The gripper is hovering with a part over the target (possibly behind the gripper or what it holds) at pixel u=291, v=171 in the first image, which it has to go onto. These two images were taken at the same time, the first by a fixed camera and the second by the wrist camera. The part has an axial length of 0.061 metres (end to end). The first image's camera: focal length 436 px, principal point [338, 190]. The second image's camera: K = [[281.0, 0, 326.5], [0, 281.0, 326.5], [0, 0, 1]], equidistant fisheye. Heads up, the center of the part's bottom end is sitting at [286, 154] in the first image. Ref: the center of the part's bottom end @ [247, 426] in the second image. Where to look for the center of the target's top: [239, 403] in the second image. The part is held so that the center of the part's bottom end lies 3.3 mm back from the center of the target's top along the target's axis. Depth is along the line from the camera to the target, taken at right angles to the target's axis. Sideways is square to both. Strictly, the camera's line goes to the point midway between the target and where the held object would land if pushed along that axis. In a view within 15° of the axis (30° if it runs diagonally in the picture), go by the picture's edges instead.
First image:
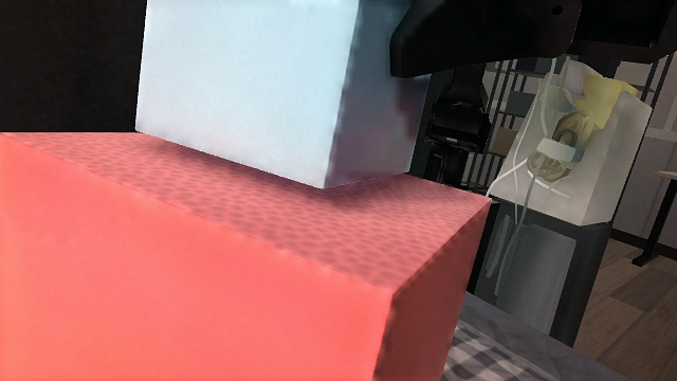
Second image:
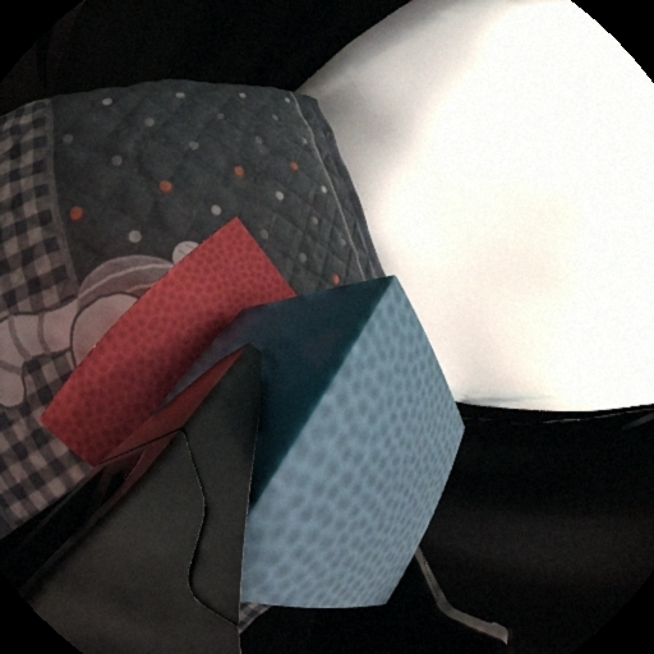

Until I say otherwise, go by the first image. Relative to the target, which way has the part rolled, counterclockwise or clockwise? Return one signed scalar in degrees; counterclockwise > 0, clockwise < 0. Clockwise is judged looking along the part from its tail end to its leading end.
0
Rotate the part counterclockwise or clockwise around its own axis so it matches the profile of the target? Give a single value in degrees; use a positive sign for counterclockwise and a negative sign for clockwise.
0
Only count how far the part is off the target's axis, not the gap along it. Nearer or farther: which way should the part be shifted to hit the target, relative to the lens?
Nearer
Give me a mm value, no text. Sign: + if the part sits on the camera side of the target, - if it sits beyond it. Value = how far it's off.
-7.6
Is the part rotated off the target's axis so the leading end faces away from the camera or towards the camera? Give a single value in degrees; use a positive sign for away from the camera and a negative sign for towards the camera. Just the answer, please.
-1
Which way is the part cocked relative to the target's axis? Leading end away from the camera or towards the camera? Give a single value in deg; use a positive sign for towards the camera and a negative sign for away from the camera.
+1
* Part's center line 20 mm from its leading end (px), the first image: [298, 86]
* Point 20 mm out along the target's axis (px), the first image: [303, 101]
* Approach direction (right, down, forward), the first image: [-0.19, 0.95, 0.23]
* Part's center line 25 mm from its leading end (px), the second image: [289, 446]
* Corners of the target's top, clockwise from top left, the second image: [237, 214], [363, 380], [262, 554], [36, 422]
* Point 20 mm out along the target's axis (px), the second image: [269, 413]
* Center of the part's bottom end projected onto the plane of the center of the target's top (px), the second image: [242, 424]
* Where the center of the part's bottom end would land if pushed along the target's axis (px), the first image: [284, 164]
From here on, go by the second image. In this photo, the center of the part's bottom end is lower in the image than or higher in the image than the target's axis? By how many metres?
0.0067 m lower
